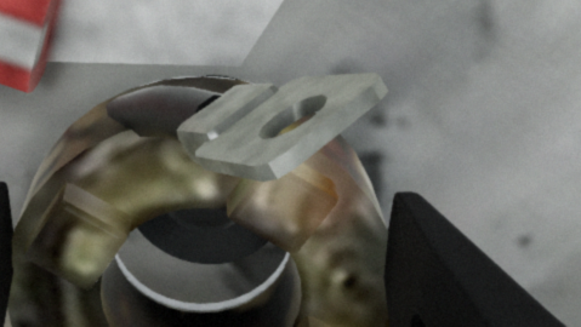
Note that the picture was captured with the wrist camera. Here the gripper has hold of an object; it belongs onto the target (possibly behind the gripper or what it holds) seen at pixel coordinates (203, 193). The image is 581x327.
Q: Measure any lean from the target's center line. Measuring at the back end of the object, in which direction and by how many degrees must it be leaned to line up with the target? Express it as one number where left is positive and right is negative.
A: +7°

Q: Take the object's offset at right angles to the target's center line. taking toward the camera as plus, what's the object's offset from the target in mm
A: -4.0 mm

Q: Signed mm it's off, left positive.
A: -1.0 mm

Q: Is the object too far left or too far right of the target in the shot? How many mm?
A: Right, 1.0 mm

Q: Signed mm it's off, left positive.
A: -1.0 mm
